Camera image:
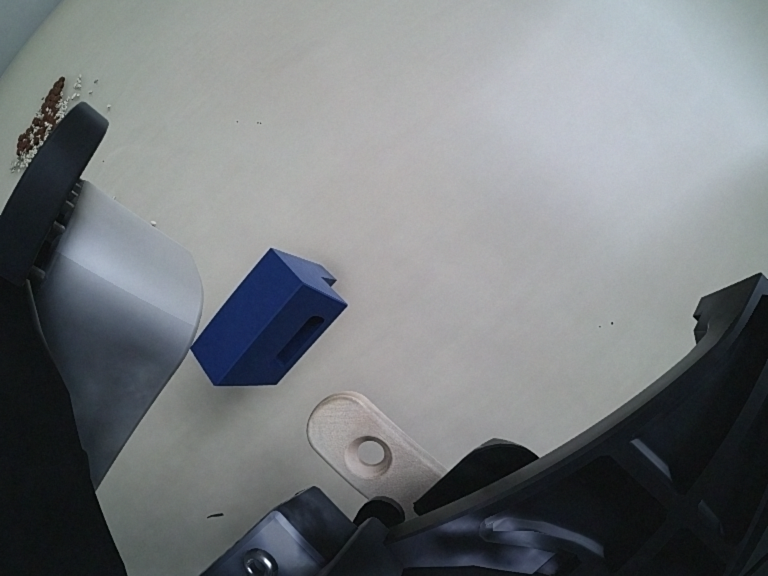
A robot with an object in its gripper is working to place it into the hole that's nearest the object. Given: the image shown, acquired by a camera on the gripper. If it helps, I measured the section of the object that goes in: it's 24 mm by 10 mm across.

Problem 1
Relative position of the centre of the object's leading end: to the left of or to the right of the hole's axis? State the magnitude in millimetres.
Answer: 8 mm left
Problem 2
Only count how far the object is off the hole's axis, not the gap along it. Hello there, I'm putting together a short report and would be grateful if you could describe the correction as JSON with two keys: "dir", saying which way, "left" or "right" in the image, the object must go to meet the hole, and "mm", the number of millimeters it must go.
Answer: {"dir": "right", "mm": 8}
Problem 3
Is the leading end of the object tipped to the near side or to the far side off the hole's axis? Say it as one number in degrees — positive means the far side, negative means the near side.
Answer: -9
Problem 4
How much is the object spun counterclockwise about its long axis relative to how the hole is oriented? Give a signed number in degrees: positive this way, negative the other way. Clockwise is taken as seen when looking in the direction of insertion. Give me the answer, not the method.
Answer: -1
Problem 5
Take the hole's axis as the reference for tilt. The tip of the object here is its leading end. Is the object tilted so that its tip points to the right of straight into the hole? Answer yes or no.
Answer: no
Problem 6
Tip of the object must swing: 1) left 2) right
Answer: 2
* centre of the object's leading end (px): (319, 403)
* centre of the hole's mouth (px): (296, 343)
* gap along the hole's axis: 21 mm
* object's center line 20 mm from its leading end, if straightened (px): (360, 448)
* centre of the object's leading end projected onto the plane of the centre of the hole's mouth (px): (280, 357)
